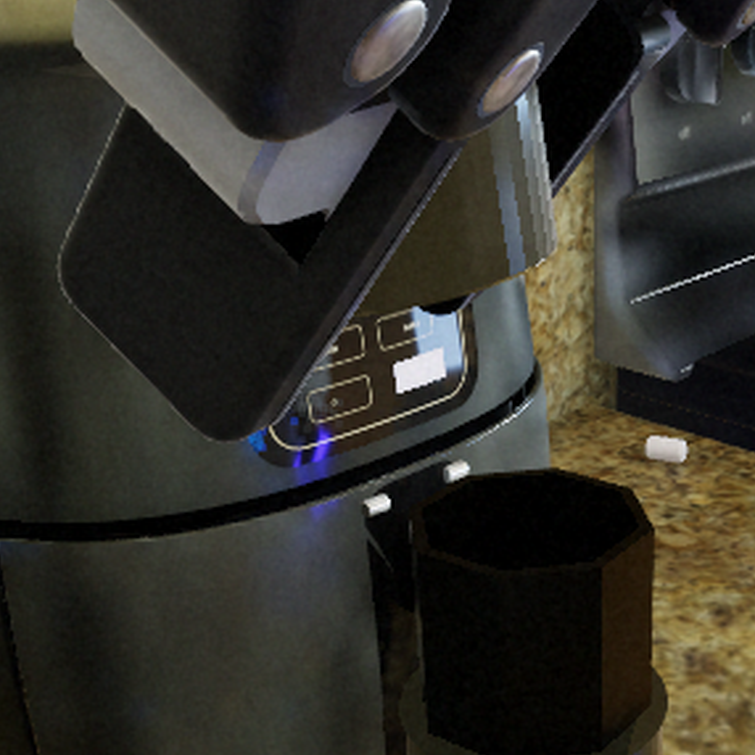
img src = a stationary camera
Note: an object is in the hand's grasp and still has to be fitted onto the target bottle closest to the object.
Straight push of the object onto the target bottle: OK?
Not yet. Swing the object's top 7 degrees right and 2 degrees toward the camera, pivoting on its leading end. Shift the object 12.9 mm right and 7.0 mm away from the camera. Then push it straight on.
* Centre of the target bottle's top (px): (528, 518)
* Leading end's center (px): (383, 270)
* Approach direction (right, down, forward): [0.00, 0.90, 0.44]
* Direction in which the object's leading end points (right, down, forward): [0.12, 0.90, 0.42]
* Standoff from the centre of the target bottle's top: 29.2 mm
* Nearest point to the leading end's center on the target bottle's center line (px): (521, 246)
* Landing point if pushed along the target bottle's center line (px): (404, 555)
